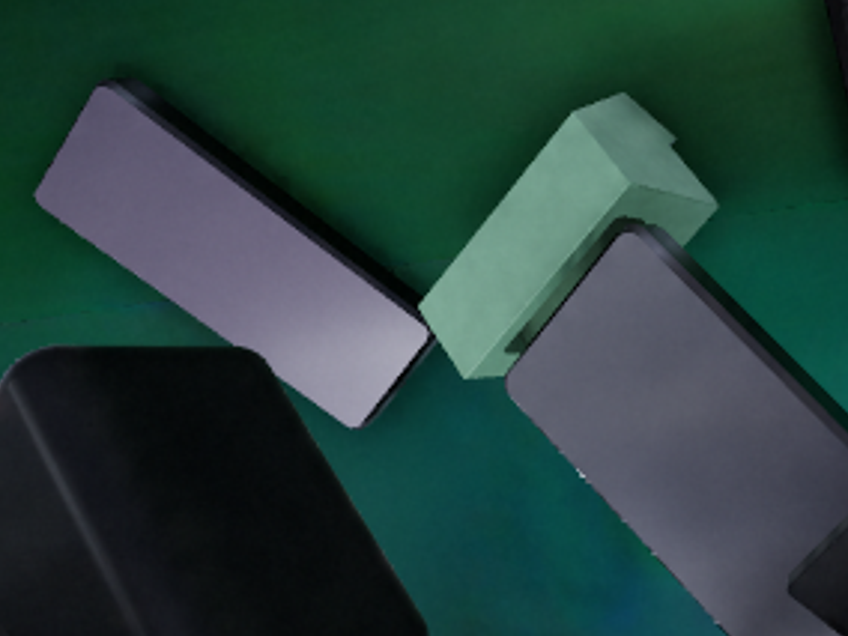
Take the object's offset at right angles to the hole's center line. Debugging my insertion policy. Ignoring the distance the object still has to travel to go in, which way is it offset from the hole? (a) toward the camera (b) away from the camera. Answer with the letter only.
a
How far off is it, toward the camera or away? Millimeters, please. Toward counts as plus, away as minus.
+33.2 mm
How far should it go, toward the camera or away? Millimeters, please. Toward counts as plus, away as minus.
-33.2 mm
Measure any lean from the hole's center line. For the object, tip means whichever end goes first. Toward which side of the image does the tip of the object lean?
Left
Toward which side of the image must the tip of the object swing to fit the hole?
Right
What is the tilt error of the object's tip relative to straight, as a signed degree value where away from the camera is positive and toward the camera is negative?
-7.0°
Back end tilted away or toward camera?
away
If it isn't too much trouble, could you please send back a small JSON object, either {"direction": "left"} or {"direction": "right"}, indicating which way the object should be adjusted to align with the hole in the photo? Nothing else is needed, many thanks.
{"direction": "right"}
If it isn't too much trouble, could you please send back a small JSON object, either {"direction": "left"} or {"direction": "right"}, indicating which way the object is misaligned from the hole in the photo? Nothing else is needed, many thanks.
{"direction": "left"}
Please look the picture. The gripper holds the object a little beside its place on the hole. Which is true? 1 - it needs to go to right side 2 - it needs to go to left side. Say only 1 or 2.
1
